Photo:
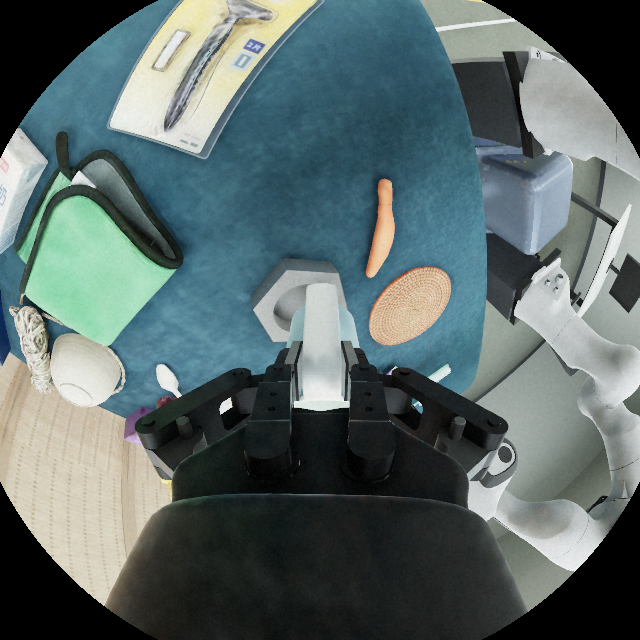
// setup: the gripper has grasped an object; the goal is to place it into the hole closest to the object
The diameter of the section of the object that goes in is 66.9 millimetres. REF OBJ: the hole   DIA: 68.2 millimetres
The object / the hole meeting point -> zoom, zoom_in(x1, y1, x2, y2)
zoom_in(230, 220, 430, 420)
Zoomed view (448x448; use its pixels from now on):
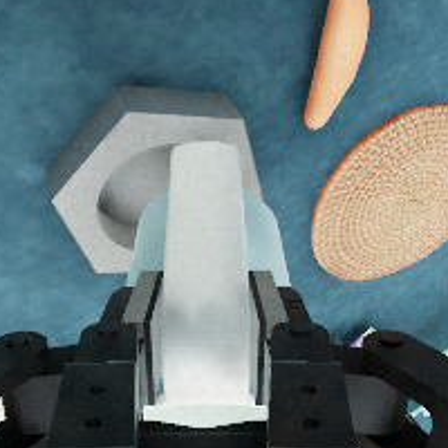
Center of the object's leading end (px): (207, 230)
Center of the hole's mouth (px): (165, 202)
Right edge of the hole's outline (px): (228, 173)
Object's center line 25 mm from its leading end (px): (207, 273)
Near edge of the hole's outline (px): (141, 151)
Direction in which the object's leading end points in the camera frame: [0.01, -0.73, 0.68]
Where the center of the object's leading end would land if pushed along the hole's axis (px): (191, 197)
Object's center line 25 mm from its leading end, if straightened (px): (226, 268)

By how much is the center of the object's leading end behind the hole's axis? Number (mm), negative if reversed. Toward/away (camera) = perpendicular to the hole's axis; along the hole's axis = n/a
4.1

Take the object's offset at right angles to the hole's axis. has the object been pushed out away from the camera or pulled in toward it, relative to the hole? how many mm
pushed out away from the camera, 4.1 mm

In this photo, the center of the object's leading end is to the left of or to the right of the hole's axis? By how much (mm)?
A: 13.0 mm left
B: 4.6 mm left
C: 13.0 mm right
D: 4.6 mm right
C

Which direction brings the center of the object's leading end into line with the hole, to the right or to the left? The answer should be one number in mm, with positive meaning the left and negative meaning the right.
13.0

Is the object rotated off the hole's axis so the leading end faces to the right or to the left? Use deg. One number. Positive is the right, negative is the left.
19

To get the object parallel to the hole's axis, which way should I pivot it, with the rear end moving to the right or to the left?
Right
